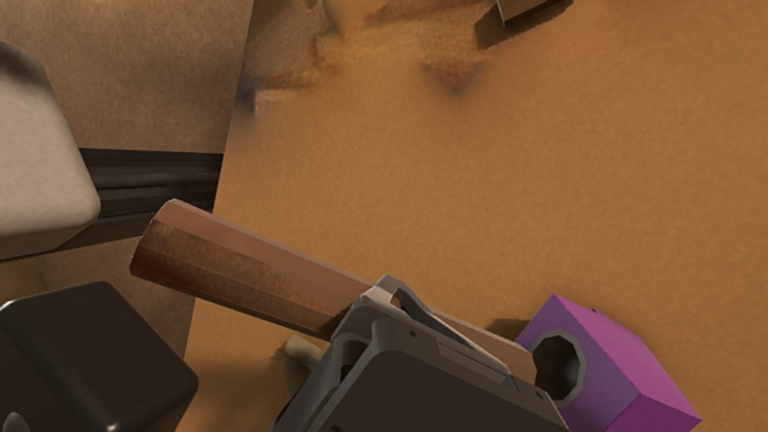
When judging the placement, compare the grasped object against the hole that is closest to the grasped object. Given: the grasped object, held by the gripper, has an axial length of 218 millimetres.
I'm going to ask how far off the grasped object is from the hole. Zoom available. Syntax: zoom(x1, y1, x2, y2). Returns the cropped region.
zoom(450, 262, 620, 432)
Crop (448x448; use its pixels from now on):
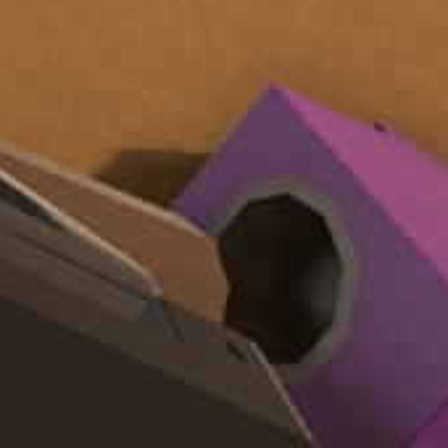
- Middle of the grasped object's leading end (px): (168, 292)
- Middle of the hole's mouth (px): (270, 276)
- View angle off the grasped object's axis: 43°
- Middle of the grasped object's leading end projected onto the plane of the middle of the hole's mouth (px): (183, 298)
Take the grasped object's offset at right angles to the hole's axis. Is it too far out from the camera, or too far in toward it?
Too far out from the camera, 24.3 mm.
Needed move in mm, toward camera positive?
24.3 mm
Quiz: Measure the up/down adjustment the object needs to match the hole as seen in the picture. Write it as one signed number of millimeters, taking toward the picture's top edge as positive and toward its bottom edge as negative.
+12.0 mm
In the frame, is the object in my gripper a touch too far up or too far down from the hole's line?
down
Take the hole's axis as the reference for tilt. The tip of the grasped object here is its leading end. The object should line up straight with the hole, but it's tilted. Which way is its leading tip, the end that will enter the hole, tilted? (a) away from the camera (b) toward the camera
a
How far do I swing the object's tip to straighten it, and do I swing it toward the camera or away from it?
8°, toward the camera
